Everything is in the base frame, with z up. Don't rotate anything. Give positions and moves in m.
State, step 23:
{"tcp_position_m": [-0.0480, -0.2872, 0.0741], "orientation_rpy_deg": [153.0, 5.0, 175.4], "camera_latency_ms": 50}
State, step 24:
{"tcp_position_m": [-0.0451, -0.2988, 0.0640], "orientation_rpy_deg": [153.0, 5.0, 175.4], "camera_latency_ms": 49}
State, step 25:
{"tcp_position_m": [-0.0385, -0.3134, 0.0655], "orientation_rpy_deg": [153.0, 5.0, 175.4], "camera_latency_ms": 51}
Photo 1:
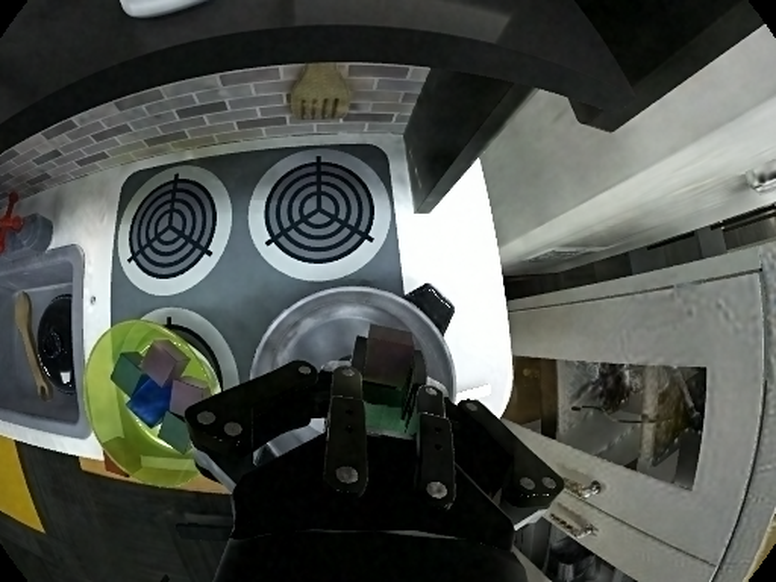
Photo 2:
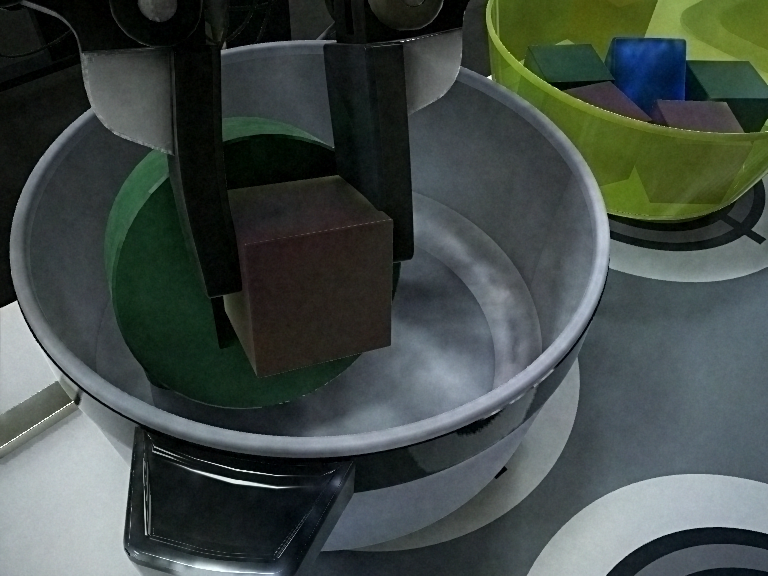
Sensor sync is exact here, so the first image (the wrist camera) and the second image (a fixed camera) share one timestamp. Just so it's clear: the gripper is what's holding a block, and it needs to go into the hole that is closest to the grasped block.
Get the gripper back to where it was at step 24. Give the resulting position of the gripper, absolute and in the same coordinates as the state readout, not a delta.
[-0.0451, -0.2988, 0.0640]
